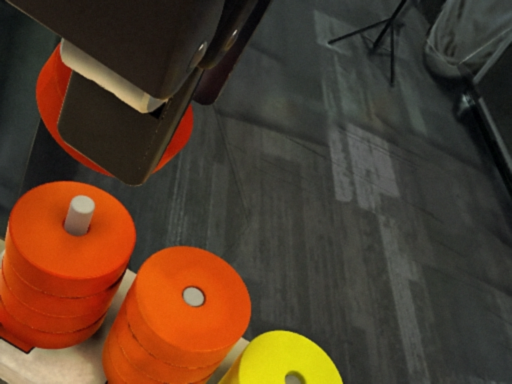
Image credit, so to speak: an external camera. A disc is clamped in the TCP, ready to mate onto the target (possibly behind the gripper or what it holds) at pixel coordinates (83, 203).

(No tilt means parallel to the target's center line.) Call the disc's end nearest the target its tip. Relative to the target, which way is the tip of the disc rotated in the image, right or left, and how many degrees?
Left, 16 degrees

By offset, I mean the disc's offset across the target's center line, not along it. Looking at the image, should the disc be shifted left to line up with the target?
No

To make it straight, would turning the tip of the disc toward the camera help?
Yes

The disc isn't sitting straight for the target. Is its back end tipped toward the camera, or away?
Toward
